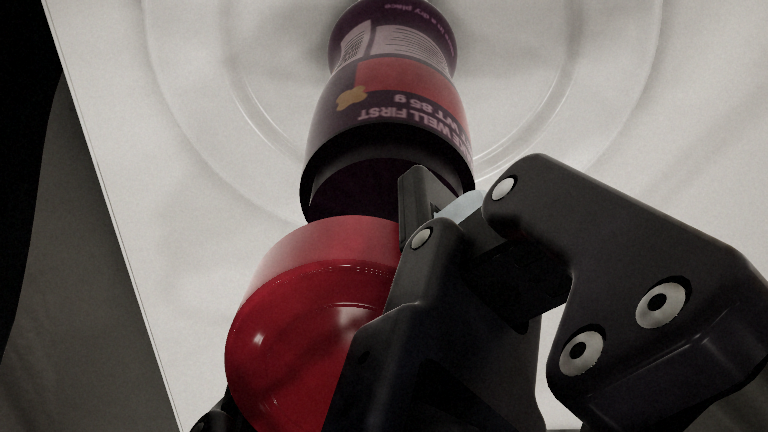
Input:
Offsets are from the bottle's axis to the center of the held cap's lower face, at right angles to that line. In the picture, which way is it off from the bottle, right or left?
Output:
left
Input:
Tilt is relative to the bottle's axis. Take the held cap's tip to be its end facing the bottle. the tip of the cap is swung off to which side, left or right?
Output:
right
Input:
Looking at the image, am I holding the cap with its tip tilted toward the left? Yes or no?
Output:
No
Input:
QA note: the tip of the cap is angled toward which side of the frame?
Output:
Right
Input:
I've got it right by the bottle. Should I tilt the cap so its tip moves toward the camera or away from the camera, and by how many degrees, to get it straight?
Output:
Tip toward the camera, 13°
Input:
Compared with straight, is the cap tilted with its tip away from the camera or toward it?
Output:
It's tilted with its tip away from the camera.
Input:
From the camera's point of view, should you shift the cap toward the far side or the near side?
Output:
The far side
